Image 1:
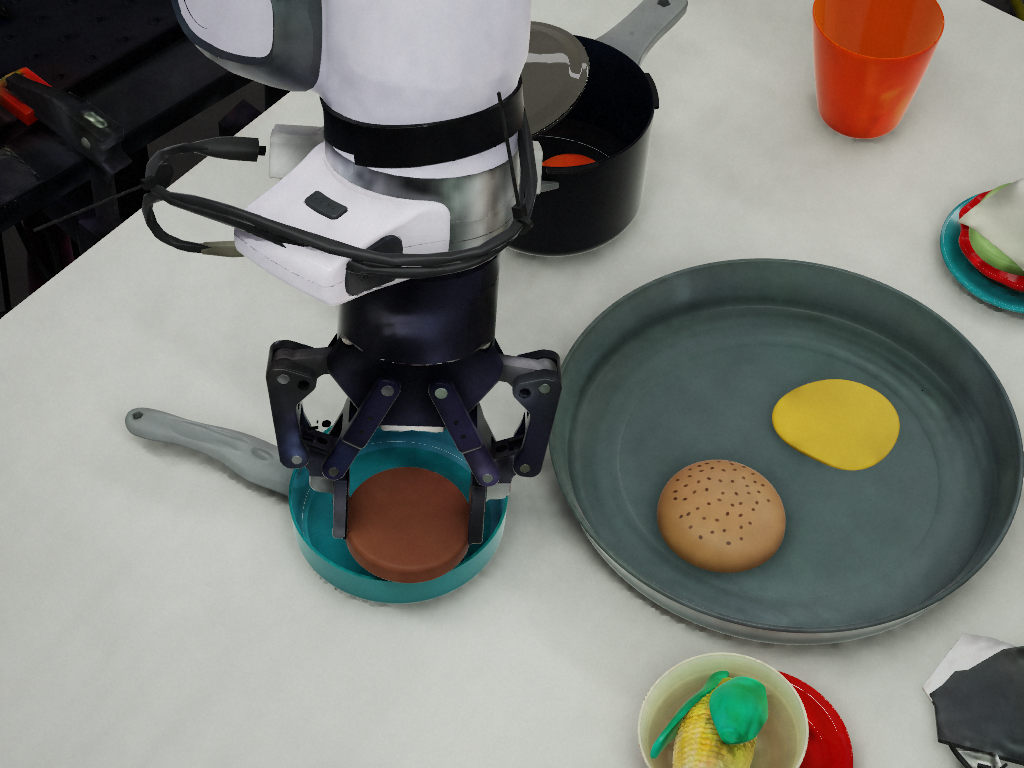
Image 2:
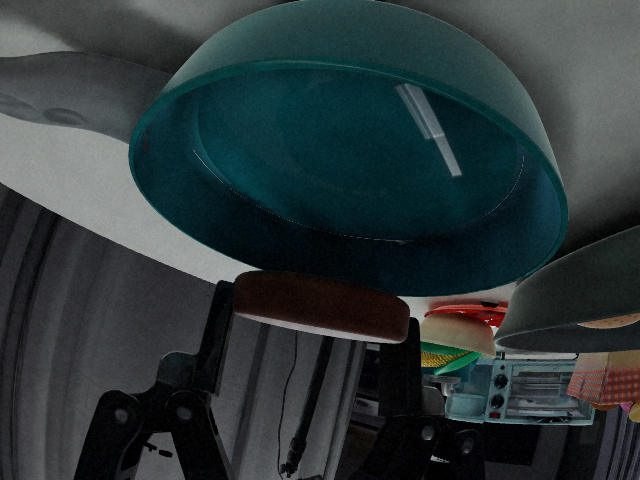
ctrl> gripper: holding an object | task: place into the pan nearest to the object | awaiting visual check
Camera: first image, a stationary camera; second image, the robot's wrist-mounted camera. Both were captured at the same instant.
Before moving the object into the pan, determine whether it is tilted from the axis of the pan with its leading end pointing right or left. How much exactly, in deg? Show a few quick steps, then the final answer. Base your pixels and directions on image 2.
Leading end at (324, 294)
10 mm back along its center line: (319, 321)
If it were straight, that would be at (318, 321)
The difference has a component of 0.6 px right
At about 2.79 px/mm, that's 0.6 / 2.79 = 0.2 mm
Its tail end leans asin(0.2 / 10) = 1° that way, so its leading end points left
Final answer: left, 1°
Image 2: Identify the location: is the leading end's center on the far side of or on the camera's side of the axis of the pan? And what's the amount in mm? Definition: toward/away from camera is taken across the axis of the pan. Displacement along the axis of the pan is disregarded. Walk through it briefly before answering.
Image 2: leading end at (324, 294), pan at (336, 245)
Image 1: leading end at (408, 532), pan at (398, 491)
Let g be the gap along the axis, d the offset away from image 2's camera, and s the offset to the right in image 2
s ≈ -0.8 mm
In image 2 it looks 18.5 mm out along the axis: 0.94 g + 0.33 d = 18.5
In image 1 it looks -20.8 mm out along the axis: 0.6 g - 0.79 d + 0.13 s = -20.8
Solving: g = 8.3 mm, d = 32.5 mm
Final answer: far side, 32.5 mm
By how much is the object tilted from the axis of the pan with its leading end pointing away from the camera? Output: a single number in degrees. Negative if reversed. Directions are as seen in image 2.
0
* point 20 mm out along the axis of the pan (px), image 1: (397, 467)
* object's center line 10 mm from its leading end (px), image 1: (408, 520)
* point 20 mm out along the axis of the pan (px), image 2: (321, 319)
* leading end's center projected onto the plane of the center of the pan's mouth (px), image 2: (328, 274)
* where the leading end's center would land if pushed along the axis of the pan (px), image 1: (408, 541)
